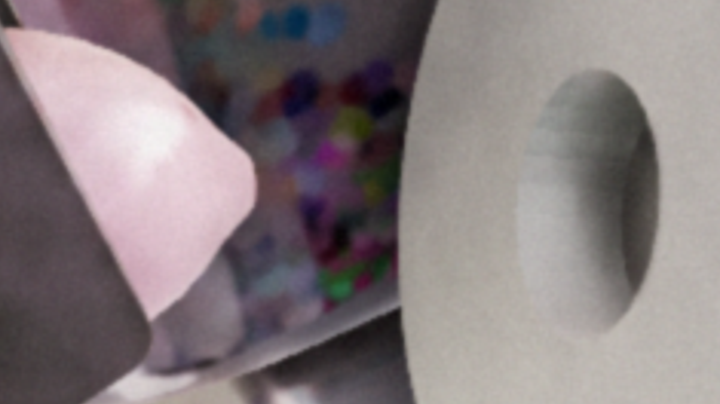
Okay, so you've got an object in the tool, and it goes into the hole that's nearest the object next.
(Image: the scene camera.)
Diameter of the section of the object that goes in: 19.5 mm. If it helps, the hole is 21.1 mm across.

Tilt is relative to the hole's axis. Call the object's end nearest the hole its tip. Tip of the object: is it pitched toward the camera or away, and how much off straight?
Toward, 3°

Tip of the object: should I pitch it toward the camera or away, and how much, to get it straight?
Away, 3°

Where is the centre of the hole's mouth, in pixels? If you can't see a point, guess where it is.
[584, 205]

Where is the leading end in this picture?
[251, 181]

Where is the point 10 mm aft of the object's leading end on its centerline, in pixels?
[117, 190]

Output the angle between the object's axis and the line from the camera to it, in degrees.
69°

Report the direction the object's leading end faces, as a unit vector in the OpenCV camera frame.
[0.89, -0.10, 0.45]

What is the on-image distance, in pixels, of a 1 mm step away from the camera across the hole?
6.7

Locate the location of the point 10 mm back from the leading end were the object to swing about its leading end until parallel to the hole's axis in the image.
[119, 172]

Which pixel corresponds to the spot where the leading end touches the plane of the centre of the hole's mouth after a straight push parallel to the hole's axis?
[582, 205]
